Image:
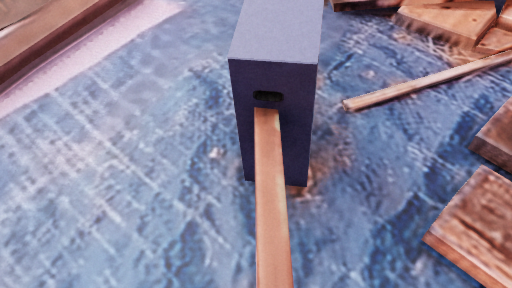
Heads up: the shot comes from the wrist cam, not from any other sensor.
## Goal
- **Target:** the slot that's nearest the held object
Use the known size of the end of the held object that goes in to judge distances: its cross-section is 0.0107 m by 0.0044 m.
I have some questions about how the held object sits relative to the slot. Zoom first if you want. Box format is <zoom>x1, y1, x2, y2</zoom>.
<zoom>220, 80, 330, 190</zoom>
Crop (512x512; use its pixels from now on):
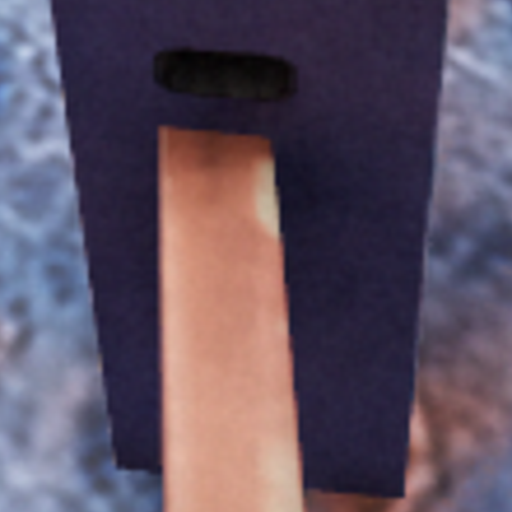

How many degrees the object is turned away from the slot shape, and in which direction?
11.9° clockwise

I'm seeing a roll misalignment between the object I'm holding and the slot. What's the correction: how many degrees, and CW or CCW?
11.9° CCW

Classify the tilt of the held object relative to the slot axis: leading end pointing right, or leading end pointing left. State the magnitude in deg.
9.0° left

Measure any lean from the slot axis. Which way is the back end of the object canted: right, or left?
It's canted right.
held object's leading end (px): [214, 134]
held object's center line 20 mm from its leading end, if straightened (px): [181, 305]
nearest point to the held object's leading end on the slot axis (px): [220, 90]
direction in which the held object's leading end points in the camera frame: [-0.01, -0.76, 0.65]
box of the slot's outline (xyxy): [160, 51, 288, 97]
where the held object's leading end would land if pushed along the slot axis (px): [217, 119]
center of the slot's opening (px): [224, 74]

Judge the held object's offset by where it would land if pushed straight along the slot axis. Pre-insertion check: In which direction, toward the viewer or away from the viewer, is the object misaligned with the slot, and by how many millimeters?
Away from the viewer, 6 mm

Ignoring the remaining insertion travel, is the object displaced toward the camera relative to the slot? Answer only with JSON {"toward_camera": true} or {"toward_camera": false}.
{"toward_camera": false}

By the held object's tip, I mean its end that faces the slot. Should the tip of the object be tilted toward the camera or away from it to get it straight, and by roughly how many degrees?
Toward the camera, 4.9°

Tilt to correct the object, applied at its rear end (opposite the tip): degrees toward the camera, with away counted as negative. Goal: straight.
-4.9°
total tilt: 10.2°
